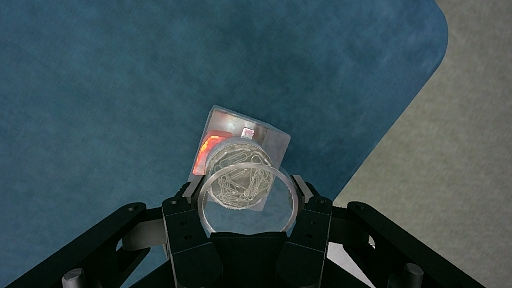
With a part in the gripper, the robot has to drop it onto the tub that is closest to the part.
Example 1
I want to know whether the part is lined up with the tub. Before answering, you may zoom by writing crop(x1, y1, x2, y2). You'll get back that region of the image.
crop(170, 110, 330, 270)
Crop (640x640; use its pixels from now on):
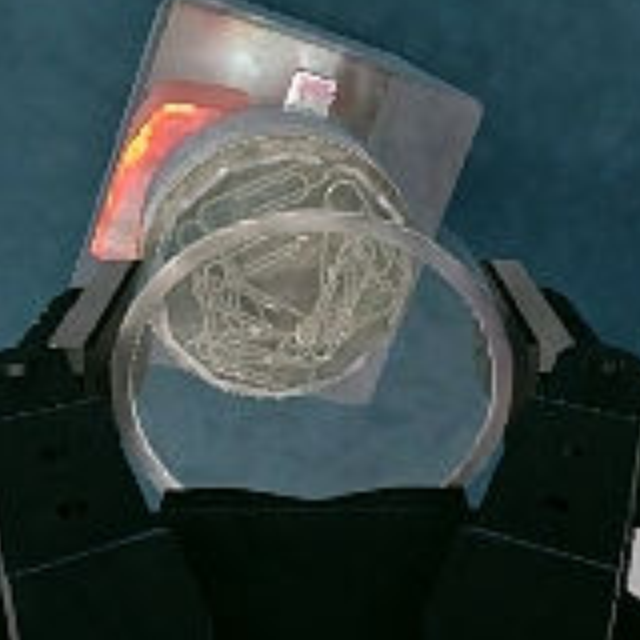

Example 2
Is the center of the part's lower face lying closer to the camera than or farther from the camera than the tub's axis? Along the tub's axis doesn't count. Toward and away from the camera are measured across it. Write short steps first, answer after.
Leading end at (313, 348), tub at (285, 279)
Gap along the axis ≈ 35.7 mm
Pushed straight on, it lands at (286, 266)
Its miss has a component of 11.7 px closer to the camera
Scale that way ≈ 4.47 px/mm
Offset = 11.7 / 4.47 = 2.6 mm
So: closer

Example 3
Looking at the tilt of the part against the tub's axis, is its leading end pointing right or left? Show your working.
Leading end at (313, 348)
10 mm back along its center line: (313, 387)
If it were straight, that would be at (324, 379)
The difference has a component of 11.9 px left
At about 6.56 px/mm, that's 11.9 / 6.56 = 1.8 mm
Its tail end leans asin(1.8 / 10) = 10° that way, so its leading end points right
So: right

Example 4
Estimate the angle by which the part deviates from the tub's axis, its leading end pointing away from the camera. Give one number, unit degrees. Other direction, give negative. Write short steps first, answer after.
Leading end at (313, 348)
10 mm back along its center line: (313, 387)
If it were straight, that would be at (324, 379)
The difference has a component of 4.0 px farther from the camera
At about 5.75 px/mm, that's 4.0 / 5.75 = 0.7 mm
Its tail end leans asin(0.7 / 10) = 4° that way, so its leading end points closer to the camera
So: -4
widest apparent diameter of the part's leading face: 370 px
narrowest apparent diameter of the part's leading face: 314 px
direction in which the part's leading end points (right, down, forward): [-0.03, -0.35, 0.94]
